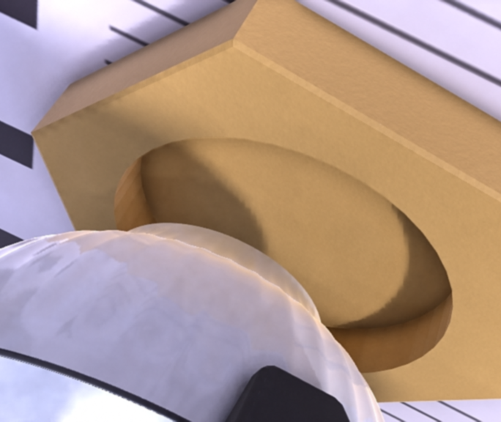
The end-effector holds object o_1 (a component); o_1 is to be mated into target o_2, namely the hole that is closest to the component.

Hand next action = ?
Swing the component's back end 3° further from the camera, pivoting on its leading end. Shift the component 10.0 mm to the right and 7.2 mm nearer to the camera. Then push it straight in.
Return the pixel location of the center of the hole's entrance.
(273, 271)
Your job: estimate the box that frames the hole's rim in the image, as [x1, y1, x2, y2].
[114, 136, 451, 373]
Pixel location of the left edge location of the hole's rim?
(114, 197)
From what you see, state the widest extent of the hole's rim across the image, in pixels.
358 px
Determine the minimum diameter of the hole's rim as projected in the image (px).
203 px
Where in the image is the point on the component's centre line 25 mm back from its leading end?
(168, 394)
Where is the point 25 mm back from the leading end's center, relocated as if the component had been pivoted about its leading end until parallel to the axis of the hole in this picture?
(166, 396)
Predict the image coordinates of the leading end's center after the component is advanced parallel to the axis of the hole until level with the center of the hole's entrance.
(228, 268)
